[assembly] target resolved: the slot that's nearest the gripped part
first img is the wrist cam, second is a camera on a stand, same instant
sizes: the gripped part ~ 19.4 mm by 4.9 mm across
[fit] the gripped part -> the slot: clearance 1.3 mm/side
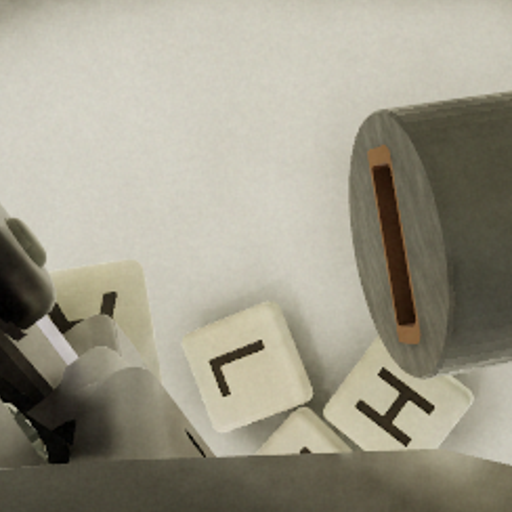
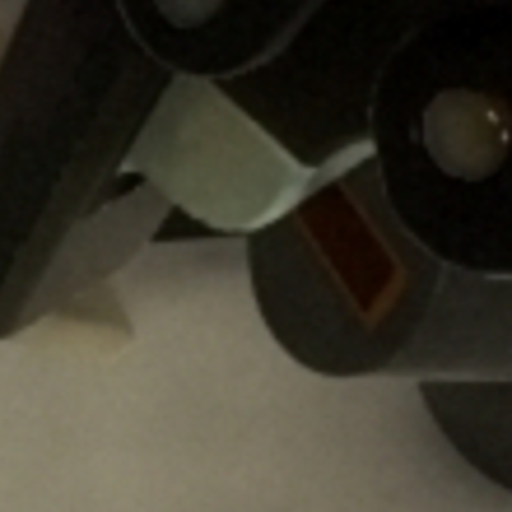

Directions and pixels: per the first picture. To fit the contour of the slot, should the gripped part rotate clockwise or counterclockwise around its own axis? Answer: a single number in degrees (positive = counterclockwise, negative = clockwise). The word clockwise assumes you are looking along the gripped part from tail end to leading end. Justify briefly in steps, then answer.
Across its leading end, its midline runs from (137, 258) to (161, 401)
Matched to the slot, that would run from (138, 258) to (161, 401)
So it's rolled about 2° counterclockwise
So: -2
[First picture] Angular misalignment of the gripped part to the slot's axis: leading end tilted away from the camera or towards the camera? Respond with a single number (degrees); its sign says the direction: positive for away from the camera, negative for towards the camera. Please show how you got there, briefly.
If it were straight, the gripped part would be seen about 82° from end-on
It's seen about 68° from end-on
Its tail end leans 82 - 68 = 14° towards the camera, so its leading end points away from the camera
So: +14
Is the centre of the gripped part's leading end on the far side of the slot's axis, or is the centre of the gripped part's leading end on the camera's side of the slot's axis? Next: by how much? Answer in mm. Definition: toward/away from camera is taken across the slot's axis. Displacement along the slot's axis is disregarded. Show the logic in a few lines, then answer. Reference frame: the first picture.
The first picture: leading end at (149, 329), slot at (393, 244)
The second picture: leading end at (97, 289), slot at (337, 228)
Let g be the gap along the axis, d the offset away from the first picture's camera, and s the offset downward in the first picture
s ≈ 5.9 mm
In the first picture it looks 33.6 mm out along the axis: 0.94 g + 0.33 d - 0.01 s = 33.6
In the second picture it looks 9.0 mm across the axis (down is positive): 0.8 d + 0.6 s = 9.0
Solving: g = 33.4 mm, d = 6.8 mm
So: Far side, 6.8 mm
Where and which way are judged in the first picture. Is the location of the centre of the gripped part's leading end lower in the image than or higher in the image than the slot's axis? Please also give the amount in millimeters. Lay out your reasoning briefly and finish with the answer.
Leading end at (149, 329), slot at (393, 244)
Gap along the axis ≈ 33.3 mm
Pushed straight in, it lands at (385, 290)
Its miss has a component of 43.9 px down in the image
Scale that way ≈ 7.4 px/mm
Offset = 43.9 / 7.4 = 5.9 mm
So: Lower, 5.9 mm
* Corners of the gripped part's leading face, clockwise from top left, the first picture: (131, 260), (144, 256), (168, 401), (154, 401)
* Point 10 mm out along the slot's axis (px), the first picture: (322, 256)
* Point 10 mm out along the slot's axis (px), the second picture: (272, 222)
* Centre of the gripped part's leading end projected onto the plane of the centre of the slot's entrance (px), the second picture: (333, 302)
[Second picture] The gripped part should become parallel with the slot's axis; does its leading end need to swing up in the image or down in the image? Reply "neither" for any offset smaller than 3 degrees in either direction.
Up
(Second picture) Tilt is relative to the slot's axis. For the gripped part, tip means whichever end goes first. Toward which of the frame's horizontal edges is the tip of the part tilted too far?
Toward the bottom edge
